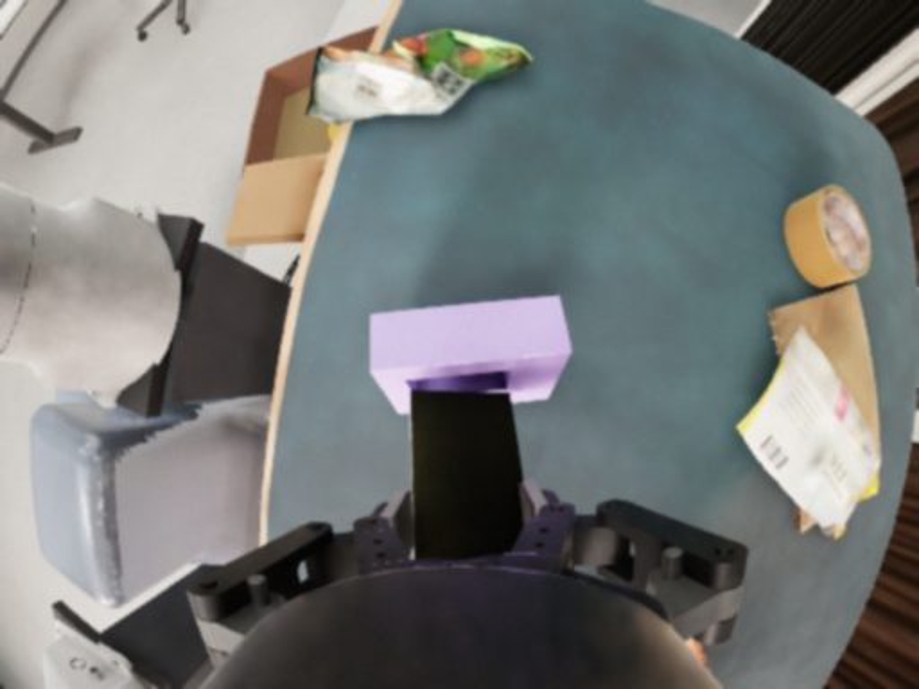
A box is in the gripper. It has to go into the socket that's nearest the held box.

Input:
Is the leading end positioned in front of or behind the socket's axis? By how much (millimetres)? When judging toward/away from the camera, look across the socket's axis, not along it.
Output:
Can't tell exactly from this view: somewhere between 10.0 mm in front and 1.0 mm behind. I'd look again from closer, or from another side.

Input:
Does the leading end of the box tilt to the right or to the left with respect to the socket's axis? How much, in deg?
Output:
right, 1°

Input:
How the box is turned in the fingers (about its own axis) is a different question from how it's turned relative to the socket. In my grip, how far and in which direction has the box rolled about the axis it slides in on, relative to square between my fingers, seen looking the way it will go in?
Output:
14° clockwise

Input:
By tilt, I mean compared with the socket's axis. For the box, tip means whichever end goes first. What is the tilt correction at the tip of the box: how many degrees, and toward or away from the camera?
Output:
11° toward the camera

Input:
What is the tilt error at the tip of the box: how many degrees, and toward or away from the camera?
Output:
11° away from the camera

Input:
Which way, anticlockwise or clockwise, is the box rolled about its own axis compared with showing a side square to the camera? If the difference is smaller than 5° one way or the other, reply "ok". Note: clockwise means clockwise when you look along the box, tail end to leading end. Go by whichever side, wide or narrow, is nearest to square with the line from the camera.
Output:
clockwise

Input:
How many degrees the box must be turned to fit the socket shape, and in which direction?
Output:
14° counterclockwise

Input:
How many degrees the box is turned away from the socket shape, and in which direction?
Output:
14° clockwise
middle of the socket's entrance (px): (459, 385)
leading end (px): (456, 403)
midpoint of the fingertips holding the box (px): (466, 512)
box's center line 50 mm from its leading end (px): (463, 502)
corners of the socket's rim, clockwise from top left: (405, 380), (510, 370), (507, 388), (414, 398)
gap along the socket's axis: 9.9 mm
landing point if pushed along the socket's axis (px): (455, 385)
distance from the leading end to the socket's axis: 2.3 mm
